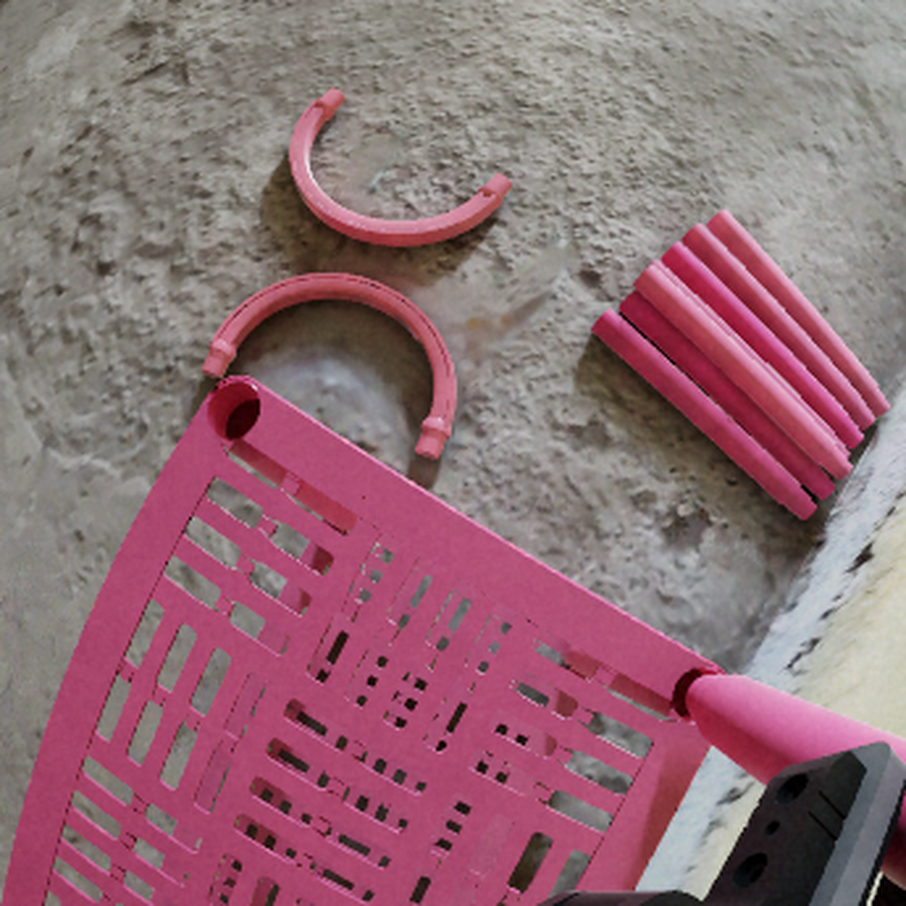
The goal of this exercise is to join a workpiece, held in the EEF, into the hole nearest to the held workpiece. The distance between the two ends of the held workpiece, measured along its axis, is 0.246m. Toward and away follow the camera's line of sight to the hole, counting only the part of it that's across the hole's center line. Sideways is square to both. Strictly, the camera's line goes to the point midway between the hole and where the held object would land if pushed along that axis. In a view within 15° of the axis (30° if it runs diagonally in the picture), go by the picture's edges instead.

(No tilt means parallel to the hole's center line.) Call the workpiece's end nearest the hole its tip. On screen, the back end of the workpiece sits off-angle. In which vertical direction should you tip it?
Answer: Up

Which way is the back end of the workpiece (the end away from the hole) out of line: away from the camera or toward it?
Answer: Toward it

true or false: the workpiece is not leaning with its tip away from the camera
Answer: false
